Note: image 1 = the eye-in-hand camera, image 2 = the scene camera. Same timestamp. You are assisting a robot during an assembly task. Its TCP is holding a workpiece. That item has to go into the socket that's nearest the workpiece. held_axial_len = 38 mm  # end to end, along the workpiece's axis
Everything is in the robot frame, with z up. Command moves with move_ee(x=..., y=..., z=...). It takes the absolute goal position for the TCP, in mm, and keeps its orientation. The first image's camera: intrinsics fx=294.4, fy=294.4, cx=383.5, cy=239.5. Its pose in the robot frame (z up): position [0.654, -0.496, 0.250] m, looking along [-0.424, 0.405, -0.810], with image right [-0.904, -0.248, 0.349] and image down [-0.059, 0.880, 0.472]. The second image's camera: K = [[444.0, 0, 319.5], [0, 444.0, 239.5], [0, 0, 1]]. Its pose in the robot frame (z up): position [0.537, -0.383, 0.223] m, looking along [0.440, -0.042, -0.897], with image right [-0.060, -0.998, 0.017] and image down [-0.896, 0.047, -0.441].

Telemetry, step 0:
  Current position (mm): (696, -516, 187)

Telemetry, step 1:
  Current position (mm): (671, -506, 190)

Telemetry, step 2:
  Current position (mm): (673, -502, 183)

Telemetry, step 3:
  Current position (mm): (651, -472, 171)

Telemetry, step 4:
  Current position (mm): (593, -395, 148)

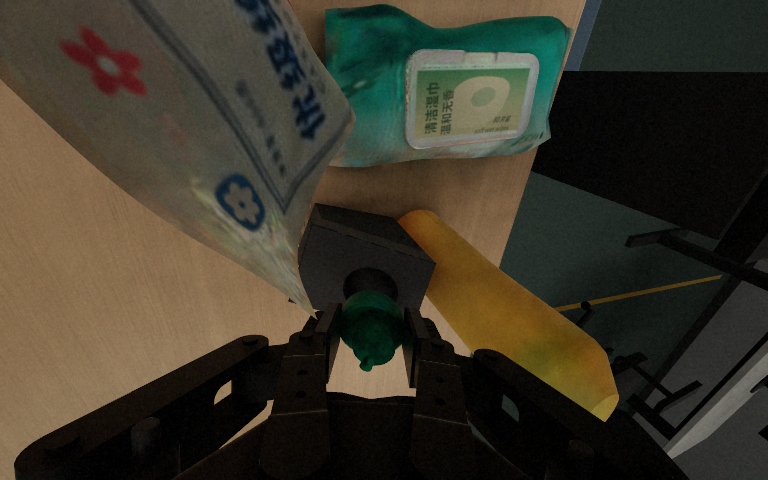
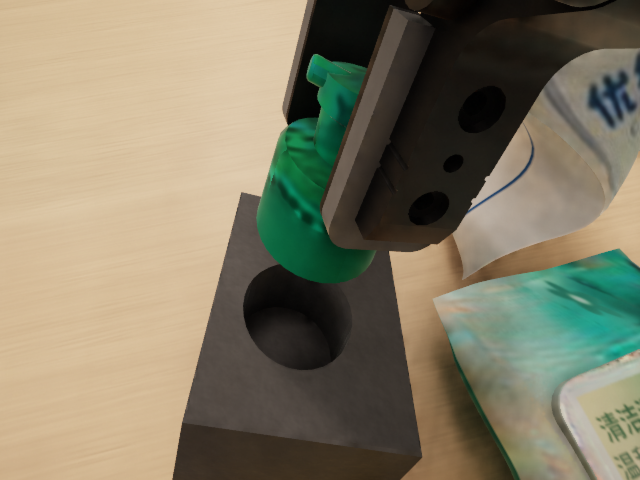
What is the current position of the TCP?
(593, -395, 148)

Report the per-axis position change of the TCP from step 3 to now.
(-58, 77, -23)

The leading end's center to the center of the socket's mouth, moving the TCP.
move_ee(x=583, y=-390, z=118)
